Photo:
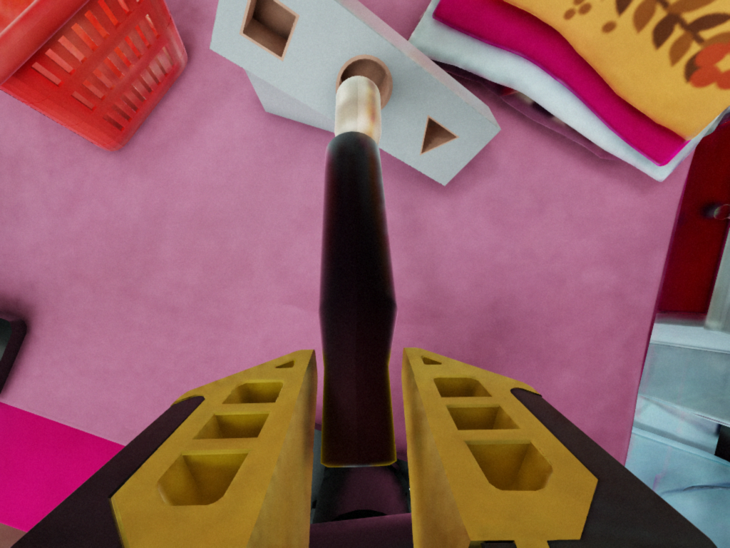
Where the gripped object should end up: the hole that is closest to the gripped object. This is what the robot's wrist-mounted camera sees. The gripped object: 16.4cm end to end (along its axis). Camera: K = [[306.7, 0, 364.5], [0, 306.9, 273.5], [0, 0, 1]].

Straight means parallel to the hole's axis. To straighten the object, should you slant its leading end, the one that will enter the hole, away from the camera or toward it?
away
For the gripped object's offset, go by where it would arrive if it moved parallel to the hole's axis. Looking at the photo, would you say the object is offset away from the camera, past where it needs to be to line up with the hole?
No
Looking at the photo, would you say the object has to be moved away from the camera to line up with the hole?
Yes
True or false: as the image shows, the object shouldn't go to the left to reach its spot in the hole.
True
